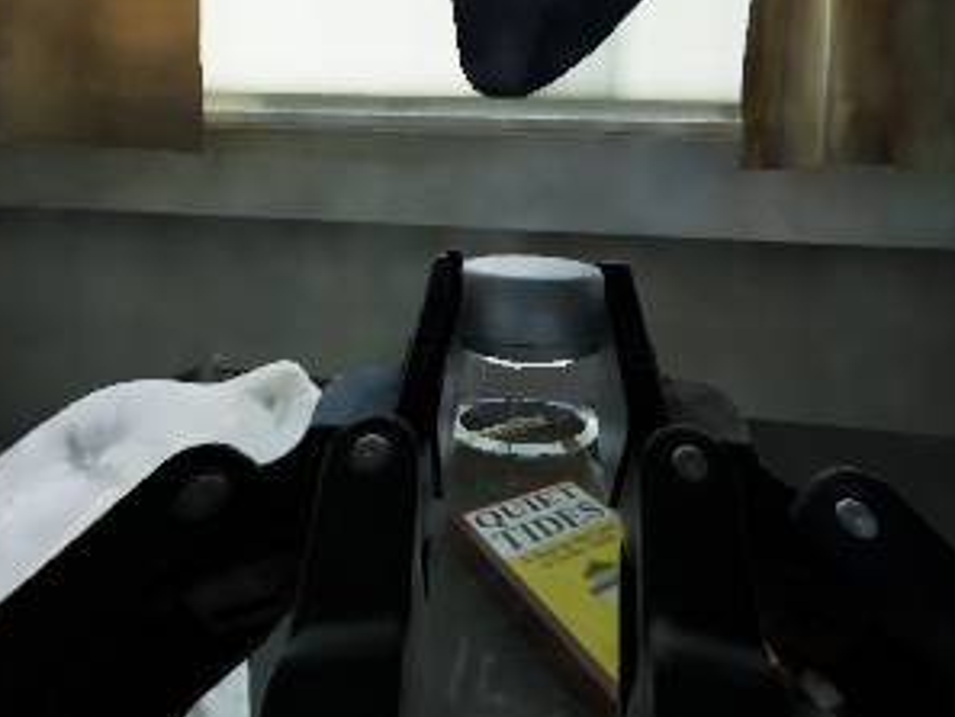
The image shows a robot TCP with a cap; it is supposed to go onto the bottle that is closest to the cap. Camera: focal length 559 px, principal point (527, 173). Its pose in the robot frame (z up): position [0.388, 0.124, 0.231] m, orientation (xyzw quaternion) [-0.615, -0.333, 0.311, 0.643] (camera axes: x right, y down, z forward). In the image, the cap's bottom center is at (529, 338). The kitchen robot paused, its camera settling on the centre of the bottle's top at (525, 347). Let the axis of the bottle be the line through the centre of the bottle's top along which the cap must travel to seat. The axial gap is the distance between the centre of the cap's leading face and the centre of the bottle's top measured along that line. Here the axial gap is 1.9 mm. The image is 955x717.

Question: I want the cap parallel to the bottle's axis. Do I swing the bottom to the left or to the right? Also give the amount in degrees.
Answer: 0 degrees
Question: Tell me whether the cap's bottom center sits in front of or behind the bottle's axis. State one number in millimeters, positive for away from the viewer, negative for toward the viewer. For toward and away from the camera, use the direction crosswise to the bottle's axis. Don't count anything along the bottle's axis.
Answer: -0.2
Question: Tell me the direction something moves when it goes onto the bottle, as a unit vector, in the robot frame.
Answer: [0.00, 0.00, -1.00]
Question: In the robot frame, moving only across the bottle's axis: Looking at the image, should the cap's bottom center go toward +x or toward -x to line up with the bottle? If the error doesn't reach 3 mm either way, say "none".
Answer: none
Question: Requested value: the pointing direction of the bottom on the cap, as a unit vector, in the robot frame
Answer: [-0.01, 0.00, -1.00]
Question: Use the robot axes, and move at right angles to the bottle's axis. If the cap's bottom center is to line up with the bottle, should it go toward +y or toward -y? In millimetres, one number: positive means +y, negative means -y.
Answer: -0.3
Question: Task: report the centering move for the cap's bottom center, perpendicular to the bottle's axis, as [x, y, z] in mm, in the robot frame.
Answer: [-0.5, -0.3, 0.0]
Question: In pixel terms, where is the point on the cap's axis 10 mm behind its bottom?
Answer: (531, 286)
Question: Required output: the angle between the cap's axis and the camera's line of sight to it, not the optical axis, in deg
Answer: 74 degrees
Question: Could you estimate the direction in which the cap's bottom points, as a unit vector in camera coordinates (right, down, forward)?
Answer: [-0.05, 1.00, -0.01]
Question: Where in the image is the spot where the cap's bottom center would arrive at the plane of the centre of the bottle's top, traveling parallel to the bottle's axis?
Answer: (528, 348)
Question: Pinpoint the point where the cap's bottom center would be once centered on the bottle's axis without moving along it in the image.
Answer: (526, 338)
